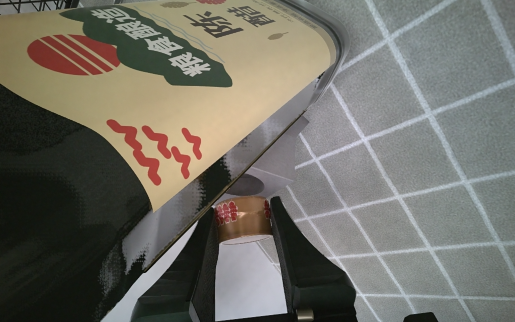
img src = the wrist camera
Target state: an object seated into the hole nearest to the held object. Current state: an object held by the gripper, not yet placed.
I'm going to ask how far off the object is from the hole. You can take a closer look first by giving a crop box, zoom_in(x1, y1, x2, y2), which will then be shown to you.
zoom_in(190, 130, 310, 250)
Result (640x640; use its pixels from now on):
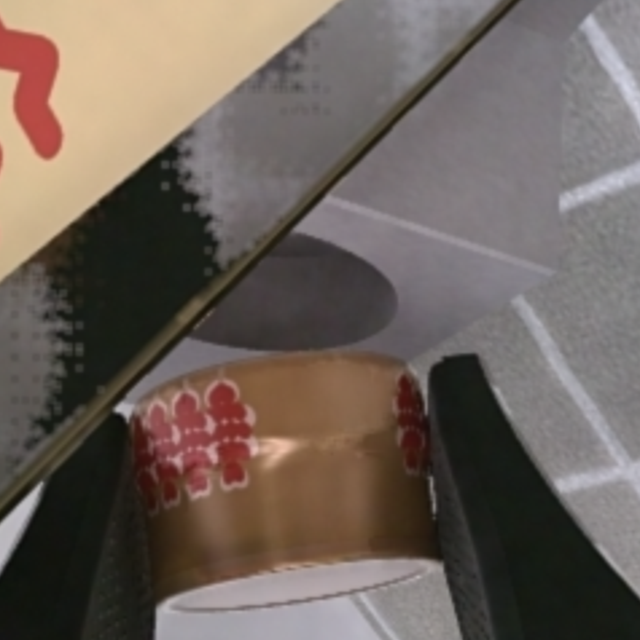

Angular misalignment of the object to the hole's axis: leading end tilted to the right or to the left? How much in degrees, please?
left, 15 deg

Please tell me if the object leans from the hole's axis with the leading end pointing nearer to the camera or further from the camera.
nearer

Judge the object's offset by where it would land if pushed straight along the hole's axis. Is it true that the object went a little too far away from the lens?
Yes

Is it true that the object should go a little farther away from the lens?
No

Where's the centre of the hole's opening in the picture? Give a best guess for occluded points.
[247, 291]

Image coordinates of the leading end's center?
[274, 391]

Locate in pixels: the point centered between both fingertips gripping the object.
[287, 449]

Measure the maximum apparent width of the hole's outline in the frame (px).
304 px

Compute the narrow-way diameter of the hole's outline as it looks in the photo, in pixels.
125 px

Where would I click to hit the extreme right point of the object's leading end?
[416, 374]

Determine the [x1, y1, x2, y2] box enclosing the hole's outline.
[96, 220, 398, 351]

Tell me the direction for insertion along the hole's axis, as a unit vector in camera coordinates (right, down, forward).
[0.09, -0.86, 0.50]

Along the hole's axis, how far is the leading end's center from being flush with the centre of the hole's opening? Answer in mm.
10.1 mm

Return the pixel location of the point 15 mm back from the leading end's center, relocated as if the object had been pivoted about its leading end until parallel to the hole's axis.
[257, 519]

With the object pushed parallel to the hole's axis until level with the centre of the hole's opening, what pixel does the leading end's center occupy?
[284, 312]

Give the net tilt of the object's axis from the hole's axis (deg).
16 deg
